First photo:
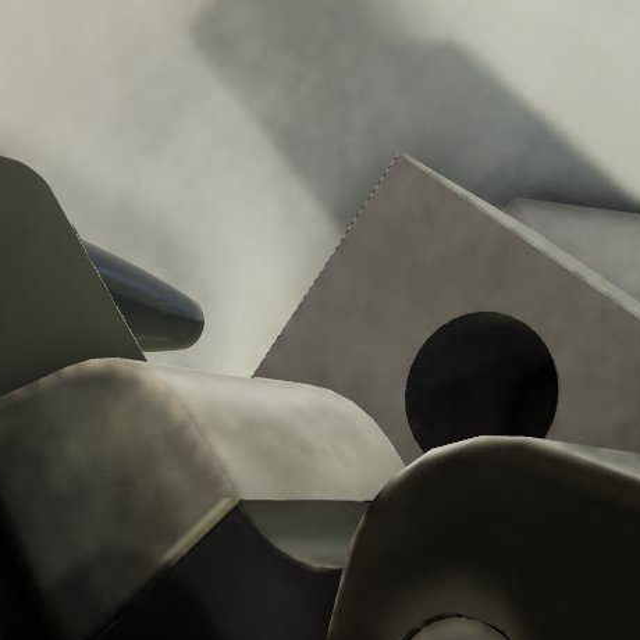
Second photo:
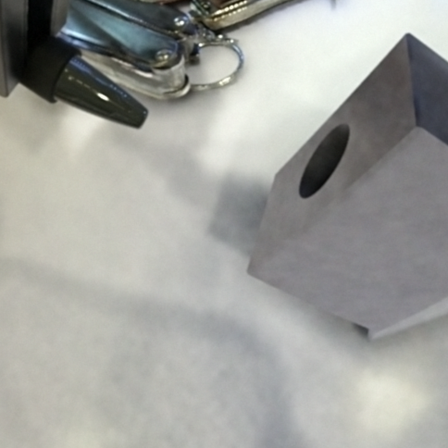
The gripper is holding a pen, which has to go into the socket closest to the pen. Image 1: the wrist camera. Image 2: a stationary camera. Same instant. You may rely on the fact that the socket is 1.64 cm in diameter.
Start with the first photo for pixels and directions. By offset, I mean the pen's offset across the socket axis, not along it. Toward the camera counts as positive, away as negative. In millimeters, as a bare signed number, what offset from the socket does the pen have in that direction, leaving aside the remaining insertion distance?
-11.2
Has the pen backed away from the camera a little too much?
Yes
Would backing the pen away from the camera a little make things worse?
Yes
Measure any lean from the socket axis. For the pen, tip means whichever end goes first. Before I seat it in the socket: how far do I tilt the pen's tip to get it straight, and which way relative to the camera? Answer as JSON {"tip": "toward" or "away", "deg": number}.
{"tip": "away", "deg": 4}
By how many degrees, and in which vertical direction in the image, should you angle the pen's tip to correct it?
2° down
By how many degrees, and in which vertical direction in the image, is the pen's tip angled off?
2° up
